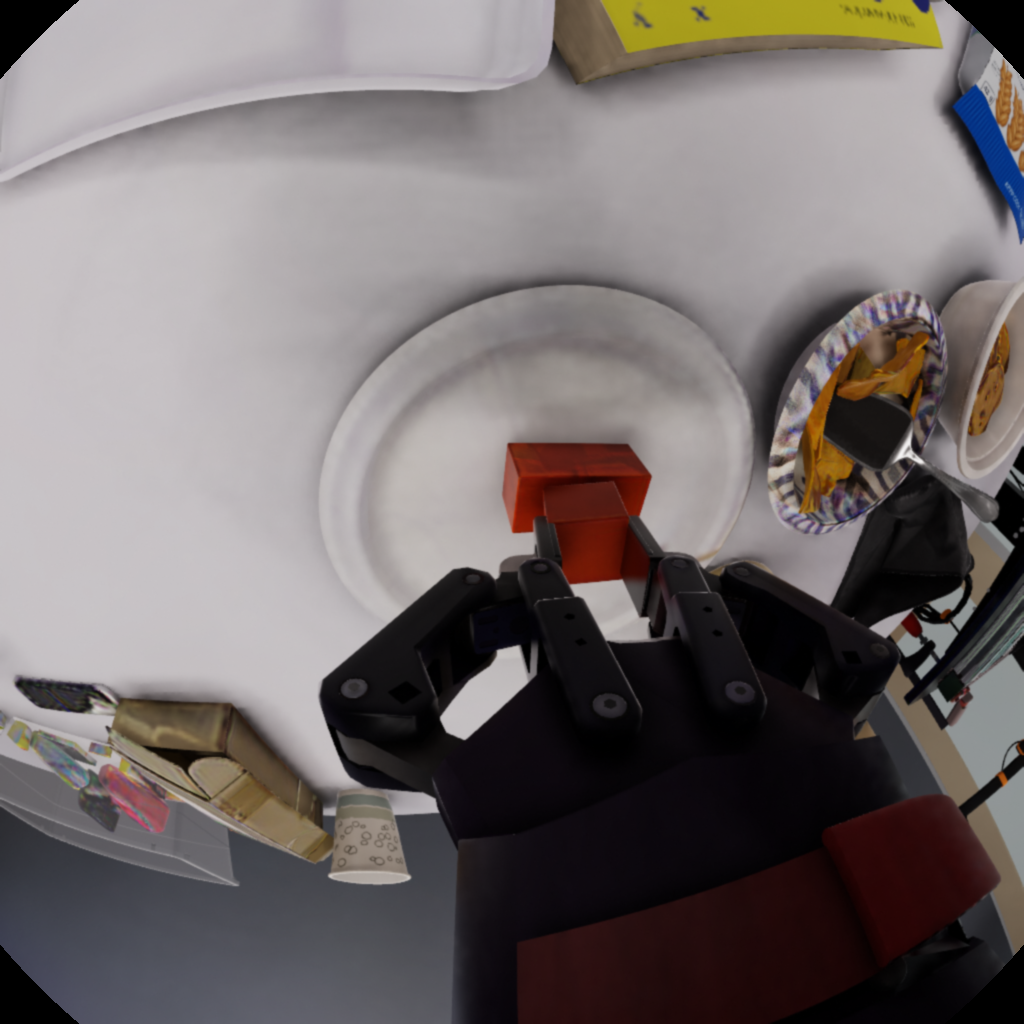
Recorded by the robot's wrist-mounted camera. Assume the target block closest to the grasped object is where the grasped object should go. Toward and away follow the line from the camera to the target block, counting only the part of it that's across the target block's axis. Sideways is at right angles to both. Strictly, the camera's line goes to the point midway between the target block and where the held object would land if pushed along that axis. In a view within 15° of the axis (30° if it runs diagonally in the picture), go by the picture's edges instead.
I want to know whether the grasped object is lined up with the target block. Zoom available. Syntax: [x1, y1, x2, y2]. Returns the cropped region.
[440, 330, 720, 610]
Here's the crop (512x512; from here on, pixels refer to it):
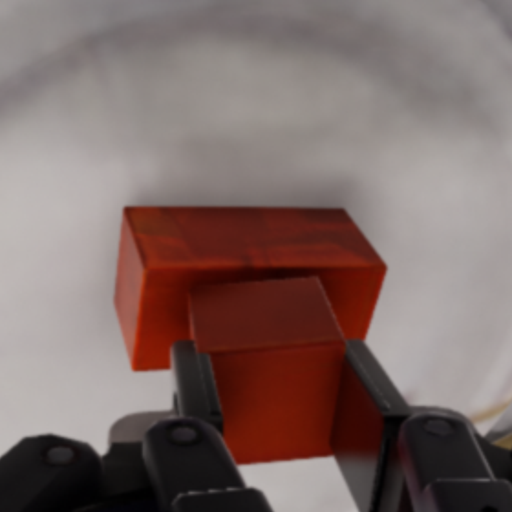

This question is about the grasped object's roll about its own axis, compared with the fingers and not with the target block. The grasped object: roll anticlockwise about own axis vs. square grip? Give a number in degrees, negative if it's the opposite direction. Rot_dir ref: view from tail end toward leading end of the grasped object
6

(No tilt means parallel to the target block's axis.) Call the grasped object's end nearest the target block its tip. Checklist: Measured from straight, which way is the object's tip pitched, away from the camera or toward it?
The tip is pitched 11° away from the camera.

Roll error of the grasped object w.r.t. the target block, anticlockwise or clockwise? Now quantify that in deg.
10 degrees anticlockwise

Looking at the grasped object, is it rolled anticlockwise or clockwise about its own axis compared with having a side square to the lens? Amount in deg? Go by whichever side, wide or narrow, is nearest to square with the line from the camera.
11 degrees clockwise

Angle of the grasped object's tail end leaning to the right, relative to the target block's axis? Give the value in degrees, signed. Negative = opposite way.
-6

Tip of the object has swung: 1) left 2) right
2
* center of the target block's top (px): (261,319)
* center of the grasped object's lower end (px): (254,336)
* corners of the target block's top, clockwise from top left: (143,268), (390,265), (359,362), (131,373)
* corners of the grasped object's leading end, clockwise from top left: (187,286), (318,275), (315,382), (194,393)
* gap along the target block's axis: 4.9 mm
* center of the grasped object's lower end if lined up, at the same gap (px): (268,332)
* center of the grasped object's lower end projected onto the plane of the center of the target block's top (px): (248,323)
